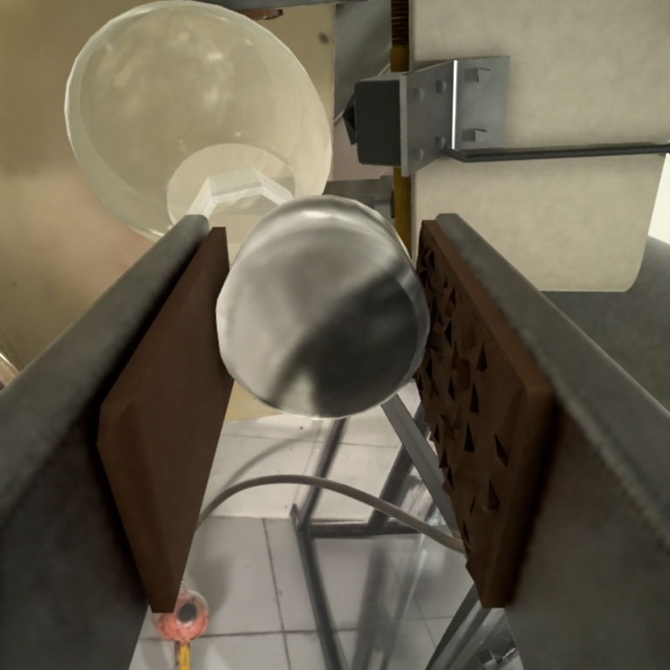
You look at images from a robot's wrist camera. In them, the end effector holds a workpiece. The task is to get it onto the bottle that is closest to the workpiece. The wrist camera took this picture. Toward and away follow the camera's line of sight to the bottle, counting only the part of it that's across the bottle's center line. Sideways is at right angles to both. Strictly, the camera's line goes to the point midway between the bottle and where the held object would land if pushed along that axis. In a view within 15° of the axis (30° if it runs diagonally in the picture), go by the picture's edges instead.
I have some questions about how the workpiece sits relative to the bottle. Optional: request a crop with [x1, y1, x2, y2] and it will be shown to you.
[150, 110, 510, 470]
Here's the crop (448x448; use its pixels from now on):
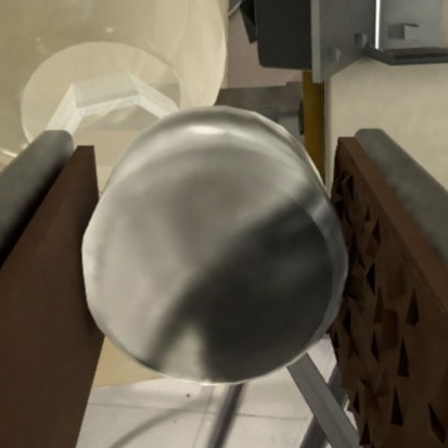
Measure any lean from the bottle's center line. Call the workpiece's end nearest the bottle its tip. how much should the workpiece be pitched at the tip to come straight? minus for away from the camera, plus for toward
+6.4°
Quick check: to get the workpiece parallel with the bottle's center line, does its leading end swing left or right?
Left
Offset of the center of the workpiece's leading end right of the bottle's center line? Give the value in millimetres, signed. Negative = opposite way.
8.8
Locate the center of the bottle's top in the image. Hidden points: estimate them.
[127, 172]
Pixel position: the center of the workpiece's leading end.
[215, 216]
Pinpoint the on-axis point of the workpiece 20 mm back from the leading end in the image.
[214, 286]
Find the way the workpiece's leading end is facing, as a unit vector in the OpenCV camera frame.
[-0.02, -0.47, 0.88]
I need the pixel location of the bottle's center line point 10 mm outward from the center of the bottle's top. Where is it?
[135, 196]
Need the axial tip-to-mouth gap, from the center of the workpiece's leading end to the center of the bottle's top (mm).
20.0 mm
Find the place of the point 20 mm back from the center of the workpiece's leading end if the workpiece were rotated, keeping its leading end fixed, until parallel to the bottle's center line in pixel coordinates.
[257, 287]
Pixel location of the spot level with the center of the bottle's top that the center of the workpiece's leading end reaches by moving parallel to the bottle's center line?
[186, 167]
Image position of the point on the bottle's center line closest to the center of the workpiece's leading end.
[145, 223]
